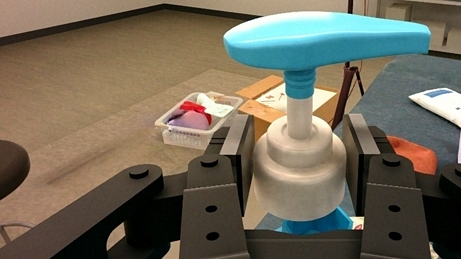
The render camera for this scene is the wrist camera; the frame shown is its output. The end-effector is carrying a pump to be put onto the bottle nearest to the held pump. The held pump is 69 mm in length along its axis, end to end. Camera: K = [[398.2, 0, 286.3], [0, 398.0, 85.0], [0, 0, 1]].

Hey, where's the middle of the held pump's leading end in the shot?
(299, 186)
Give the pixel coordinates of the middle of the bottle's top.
(318, 222)
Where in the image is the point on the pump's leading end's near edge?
(296, 221)
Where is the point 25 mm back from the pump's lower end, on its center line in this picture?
(299, 134)
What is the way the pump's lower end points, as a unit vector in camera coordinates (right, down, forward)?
[0.01, 0.87, 0.48]
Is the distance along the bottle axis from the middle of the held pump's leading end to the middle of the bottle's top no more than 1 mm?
No
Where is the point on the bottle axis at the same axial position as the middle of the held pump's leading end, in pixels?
(320, 182)
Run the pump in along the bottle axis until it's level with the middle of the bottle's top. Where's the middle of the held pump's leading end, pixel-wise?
(297, 227)
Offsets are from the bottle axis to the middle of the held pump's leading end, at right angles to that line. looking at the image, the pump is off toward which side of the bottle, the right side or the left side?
the left side
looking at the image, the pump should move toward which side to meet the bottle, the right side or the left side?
the right side
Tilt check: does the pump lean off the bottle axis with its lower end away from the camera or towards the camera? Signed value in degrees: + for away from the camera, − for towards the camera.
7
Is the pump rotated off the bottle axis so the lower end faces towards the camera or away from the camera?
Away
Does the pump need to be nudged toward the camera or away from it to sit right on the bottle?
Away from it
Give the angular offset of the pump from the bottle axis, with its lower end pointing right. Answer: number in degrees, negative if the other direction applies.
1
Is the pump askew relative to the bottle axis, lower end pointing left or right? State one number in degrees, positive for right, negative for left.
1
